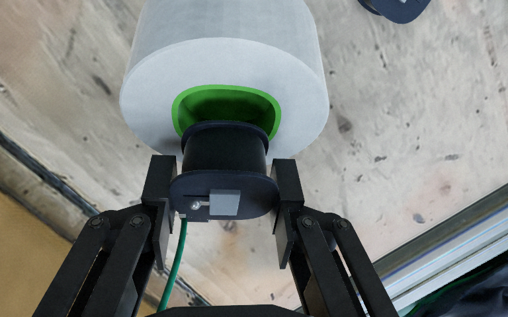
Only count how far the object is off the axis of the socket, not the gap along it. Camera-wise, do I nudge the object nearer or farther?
nearer

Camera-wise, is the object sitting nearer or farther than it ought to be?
farther

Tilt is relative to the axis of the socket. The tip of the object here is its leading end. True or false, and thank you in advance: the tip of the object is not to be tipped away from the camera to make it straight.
True

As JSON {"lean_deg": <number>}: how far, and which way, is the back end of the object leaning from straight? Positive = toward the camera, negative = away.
{"lean_deg": 2}

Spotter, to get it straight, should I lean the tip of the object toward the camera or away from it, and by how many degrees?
Toward the camera, 2°
